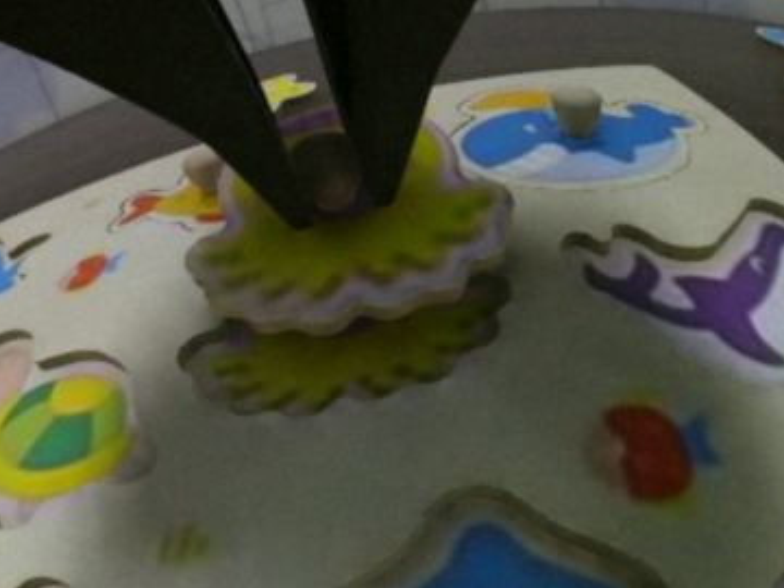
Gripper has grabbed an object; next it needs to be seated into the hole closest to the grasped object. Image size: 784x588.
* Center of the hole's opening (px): (337, 298)
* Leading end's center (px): (343, 210)
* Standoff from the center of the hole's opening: 11.3 mm
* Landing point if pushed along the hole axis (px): (357, 259)
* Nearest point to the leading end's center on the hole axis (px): (322, 247)
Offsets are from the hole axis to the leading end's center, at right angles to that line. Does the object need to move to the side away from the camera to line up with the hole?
No
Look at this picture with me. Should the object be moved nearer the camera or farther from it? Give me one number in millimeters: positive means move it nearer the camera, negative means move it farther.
+10.6 mm
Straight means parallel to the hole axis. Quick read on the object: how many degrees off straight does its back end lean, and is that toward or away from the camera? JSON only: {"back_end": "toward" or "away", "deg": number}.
{"back_end": "toward", "deg": 15}
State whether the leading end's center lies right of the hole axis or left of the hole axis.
Right
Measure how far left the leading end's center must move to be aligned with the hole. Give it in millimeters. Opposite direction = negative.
5.6
